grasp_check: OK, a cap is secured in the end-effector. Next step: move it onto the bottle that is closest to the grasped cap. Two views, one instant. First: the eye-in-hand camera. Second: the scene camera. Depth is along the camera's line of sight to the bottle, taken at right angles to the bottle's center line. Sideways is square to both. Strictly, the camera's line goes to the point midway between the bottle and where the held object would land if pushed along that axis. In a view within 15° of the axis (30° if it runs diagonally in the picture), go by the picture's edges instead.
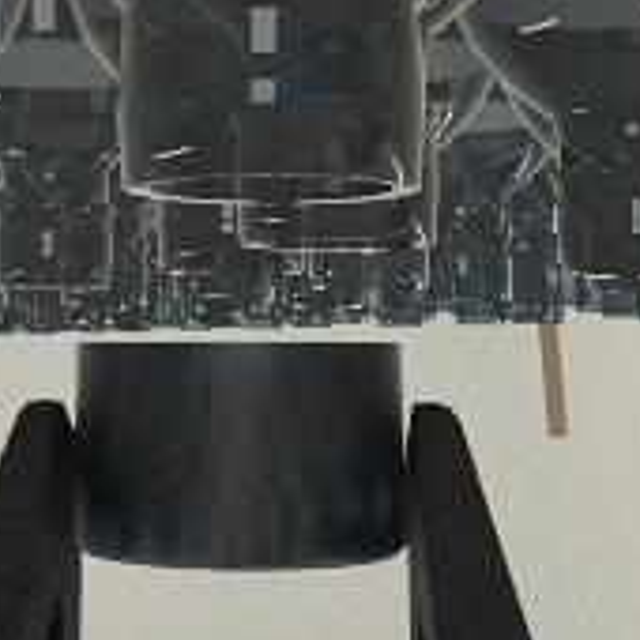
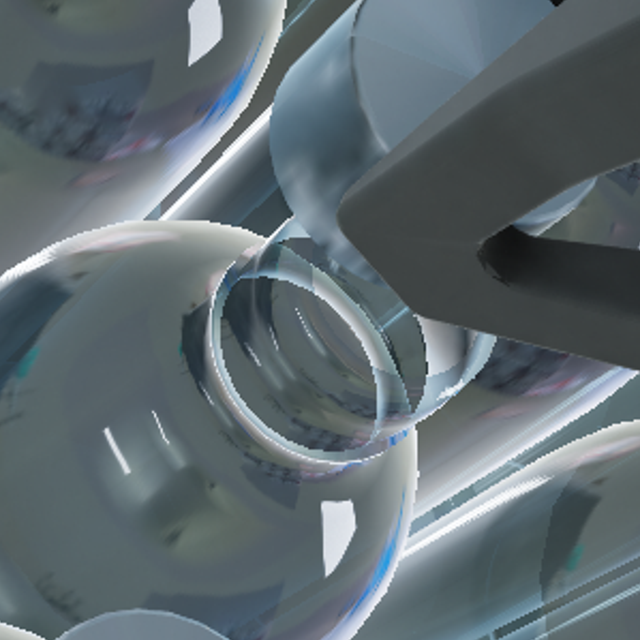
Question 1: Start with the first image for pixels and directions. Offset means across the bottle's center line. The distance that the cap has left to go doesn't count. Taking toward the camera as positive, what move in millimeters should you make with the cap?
9.2 mm
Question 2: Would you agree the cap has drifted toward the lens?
No
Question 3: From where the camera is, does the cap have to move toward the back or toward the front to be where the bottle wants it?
front
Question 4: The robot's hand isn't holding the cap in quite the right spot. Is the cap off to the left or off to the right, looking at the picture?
It's off to the left.
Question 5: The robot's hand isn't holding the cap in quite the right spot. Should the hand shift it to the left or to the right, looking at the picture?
It should shift it to the right.
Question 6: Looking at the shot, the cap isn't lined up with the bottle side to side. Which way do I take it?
Right
